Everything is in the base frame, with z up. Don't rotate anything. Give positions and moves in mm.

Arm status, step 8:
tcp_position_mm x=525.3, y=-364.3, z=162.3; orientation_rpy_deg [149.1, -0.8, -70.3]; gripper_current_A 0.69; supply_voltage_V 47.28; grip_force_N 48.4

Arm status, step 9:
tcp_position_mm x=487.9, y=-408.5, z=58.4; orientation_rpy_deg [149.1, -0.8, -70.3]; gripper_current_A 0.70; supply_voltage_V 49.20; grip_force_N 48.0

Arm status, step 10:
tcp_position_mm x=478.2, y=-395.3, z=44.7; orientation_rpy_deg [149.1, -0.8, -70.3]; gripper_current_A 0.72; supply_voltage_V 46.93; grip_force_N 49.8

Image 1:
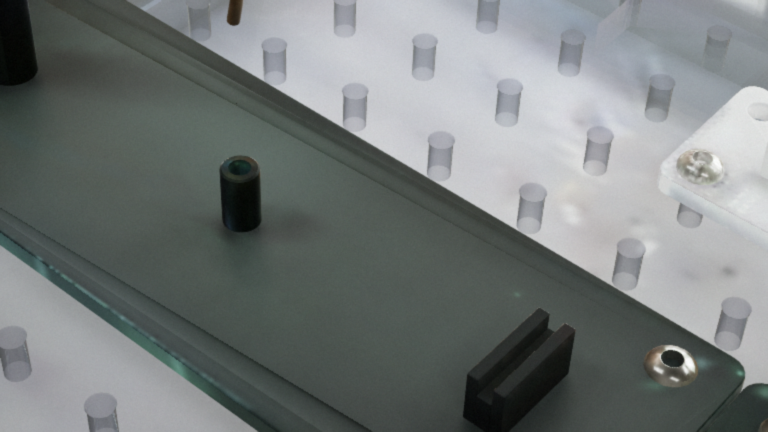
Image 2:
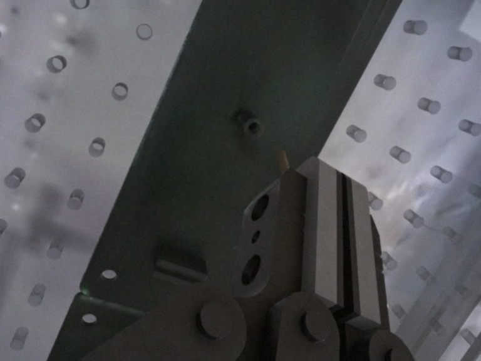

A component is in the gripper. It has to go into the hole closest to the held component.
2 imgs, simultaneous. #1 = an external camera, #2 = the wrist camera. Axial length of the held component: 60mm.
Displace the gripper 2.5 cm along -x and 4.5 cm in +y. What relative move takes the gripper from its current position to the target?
x=-25.0, y=45.0, z=0.0
